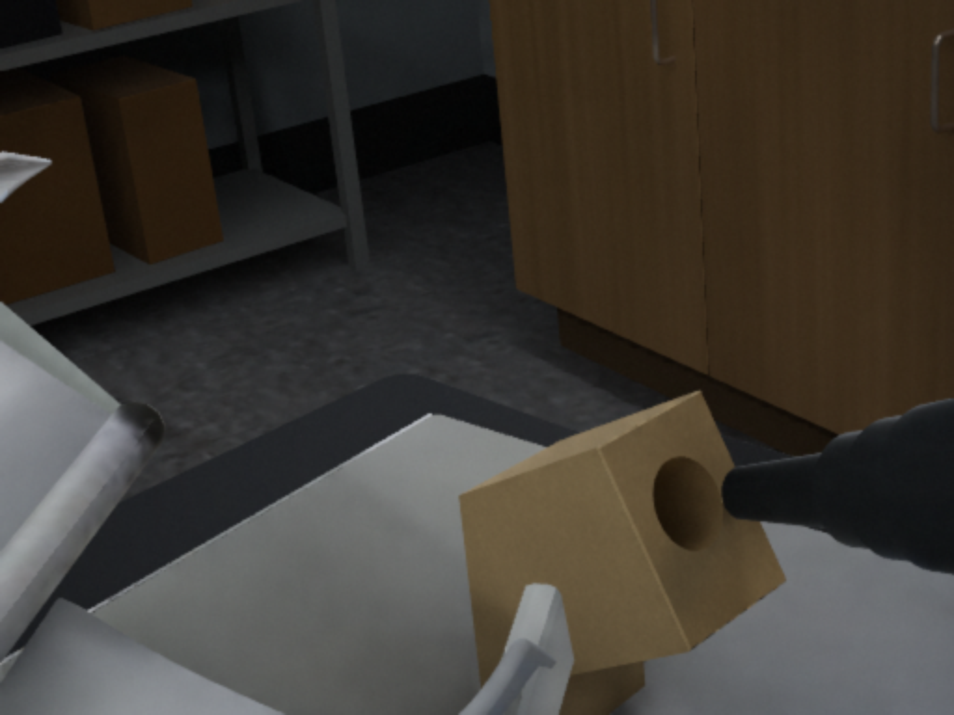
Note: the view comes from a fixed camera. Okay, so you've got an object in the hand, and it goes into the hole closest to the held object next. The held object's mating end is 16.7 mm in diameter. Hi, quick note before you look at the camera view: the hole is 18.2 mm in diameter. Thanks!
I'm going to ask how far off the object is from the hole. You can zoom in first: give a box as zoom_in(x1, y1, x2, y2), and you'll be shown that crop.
zoom_in(524, 285, 954, 715)
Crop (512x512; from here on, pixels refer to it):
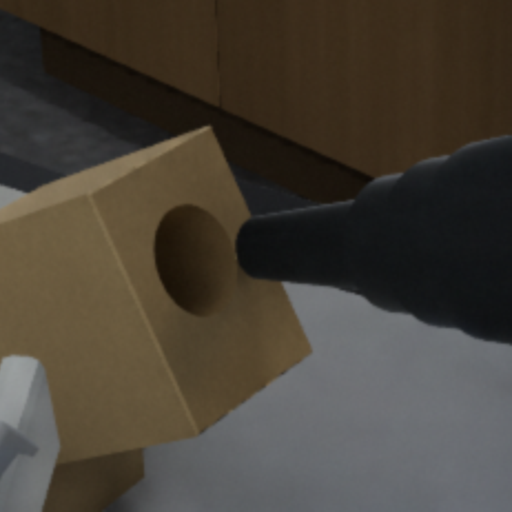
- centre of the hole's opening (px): (196, 260)
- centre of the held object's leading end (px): (259, 247)
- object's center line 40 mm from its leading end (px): (446, 242)
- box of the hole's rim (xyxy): [154, 204, 236, 316]
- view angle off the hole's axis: 47 degrees
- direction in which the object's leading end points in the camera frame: [-0.53, 0.09, 0.84]
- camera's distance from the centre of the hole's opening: 32.0 cm
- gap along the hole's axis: 6.9 mm
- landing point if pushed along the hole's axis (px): (228, 256)
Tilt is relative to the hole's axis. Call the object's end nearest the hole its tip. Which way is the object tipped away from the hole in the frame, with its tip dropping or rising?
rising
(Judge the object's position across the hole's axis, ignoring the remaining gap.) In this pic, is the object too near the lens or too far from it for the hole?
Too far
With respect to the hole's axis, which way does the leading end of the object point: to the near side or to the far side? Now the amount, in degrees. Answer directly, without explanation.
far side, 8 degrees
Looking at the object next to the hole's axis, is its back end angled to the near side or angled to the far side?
near side
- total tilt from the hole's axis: 13 degrees
